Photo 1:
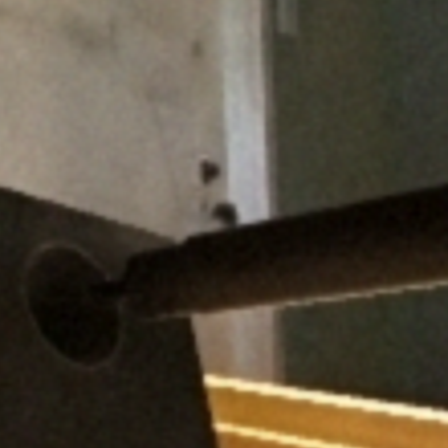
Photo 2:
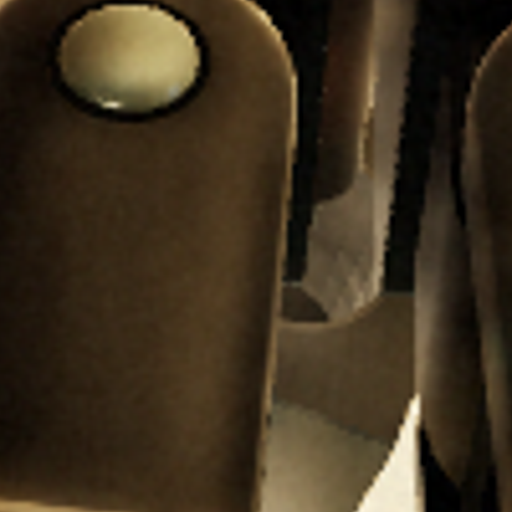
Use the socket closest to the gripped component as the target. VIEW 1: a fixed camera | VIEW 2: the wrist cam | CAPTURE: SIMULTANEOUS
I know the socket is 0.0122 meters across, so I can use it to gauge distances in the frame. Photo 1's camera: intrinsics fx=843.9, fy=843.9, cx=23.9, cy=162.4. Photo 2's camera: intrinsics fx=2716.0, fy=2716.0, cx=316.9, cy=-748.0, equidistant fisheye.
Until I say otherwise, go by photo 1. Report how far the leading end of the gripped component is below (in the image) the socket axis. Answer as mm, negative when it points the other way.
-0.2
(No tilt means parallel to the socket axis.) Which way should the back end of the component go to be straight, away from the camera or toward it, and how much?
Toward the camera, 3 degrees.
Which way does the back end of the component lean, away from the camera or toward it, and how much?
Away from the camera, 3 degrees.
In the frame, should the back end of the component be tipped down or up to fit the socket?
up
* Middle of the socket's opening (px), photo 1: (74, 303)
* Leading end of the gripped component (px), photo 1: (88, 294)
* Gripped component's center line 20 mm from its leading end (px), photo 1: (283, 261)
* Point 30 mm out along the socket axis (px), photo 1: (339, 161)
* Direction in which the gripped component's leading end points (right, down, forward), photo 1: [-0.75, 0.23, 0.62]
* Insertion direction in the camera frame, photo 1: [-0.62, 0.46, 0.64]
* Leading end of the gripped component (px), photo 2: (301, 226)
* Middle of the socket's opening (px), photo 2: (302, 233)
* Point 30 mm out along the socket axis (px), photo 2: (390, 18)
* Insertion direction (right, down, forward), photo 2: [-0.16, 0.68, 0.71]
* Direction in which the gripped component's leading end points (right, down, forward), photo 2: [-0.06, 0.85, 0.53]
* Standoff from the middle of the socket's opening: 1.7 mm
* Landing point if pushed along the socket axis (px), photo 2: (296, 237)
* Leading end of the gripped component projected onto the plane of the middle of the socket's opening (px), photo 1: (76, 300)
